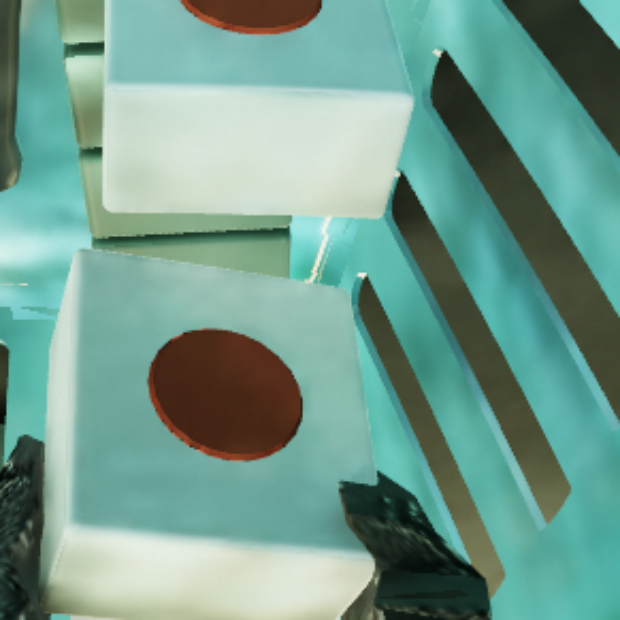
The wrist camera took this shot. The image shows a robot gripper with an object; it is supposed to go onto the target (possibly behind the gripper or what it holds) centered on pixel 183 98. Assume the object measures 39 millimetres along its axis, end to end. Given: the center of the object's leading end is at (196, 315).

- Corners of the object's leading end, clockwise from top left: (75, 242), (351, 285), (299, 379), (48, 346)
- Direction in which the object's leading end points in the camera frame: [-0.02, -0.84, 0.54]
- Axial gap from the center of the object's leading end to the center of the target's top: 44 mm
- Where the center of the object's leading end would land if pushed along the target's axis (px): (184, 96)
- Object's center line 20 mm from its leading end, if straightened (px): (203, 446)

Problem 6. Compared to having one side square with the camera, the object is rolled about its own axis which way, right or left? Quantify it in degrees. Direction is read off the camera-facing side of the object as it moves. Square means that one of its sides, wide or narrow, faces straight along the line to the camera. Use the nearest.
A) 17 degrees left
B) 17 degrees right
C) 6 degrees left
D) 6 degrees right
B

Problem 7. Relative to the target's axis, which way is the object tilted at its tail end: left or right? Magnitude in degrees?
0 degrees

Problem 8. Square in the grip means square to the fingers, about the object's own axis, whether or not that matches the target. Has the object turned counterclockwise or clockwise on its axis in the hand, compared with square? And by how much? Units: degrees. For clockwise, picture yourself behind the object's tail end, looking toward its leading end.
18 degrees clockwise

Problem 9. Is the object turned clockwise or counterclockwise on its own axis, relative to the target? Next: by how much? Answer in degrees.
17 degrees clockwise

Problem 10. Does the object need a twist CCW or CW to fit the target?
It needs a 17° twist CCW.
